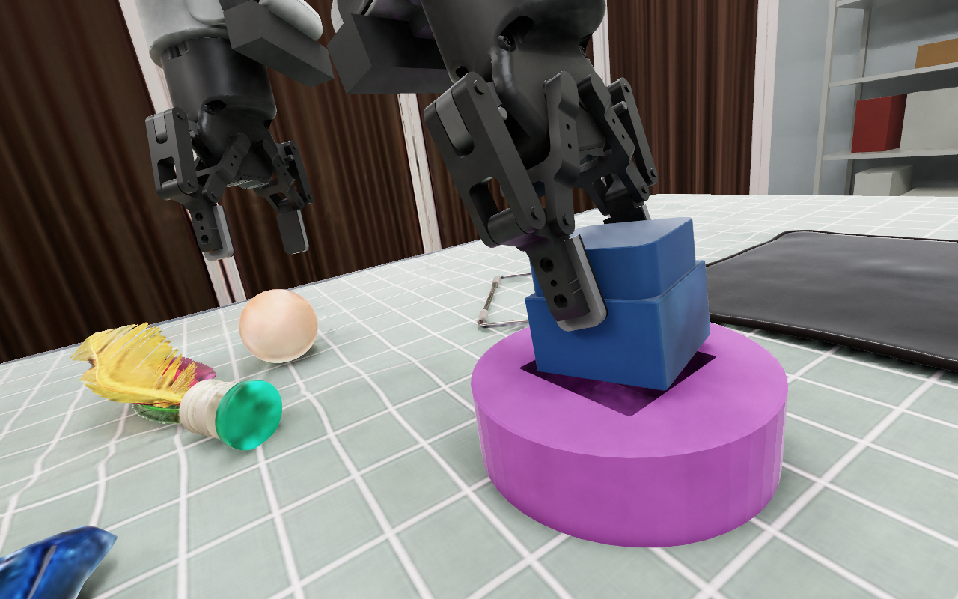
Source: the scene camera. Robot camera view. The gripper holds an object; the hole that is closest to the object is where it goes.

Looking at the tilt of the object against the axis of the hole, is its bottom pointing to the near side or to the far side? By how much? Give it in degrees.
2° to the near side

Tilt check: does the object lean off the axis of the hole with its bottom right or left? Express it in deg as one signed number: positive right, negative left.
4

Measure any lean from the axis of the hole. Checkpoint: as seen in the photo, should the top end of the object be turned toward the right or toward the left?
right

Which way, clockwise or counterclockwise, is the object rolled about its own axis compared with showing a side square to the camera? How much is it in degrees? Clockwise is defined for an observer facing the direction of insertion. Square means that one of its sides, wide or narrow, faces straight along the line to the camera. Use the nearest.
26° clockwise

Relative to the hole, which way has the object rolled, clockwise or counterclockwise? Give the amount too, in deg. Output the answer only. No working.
13° counterclockwise

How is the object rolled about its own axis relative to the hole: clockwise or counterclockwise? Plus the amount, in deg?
13° counterclockwise

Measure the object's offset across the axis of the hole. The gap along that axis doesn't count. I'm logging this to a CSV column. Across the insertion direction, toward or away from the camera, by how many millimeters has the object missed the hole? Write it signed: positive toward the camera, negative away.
-4.6

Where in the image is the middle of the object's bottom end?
(624, 352)

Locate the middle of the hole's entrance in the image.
(614, 362)

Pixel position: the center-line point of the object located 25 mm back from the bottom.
(618, 304)

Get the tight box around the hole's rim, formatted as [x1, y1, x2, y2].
[518, 325, 717, 417]

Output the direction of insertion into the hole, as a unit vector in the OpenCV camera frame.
[0.14, 0.94, 0.31]

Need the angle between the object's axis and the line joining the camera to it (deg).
66

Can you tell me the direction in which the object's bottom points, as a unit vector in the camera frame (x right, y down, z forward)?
[0.20, 0.95, 0.25]

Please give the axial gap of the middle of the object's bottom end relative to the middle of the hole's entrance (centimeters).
0.33

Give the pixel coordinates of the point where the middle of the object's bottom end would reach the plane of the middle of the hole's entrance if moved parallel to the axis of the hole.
(624, 358)

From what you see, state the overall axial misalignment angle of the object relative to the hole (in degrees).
5
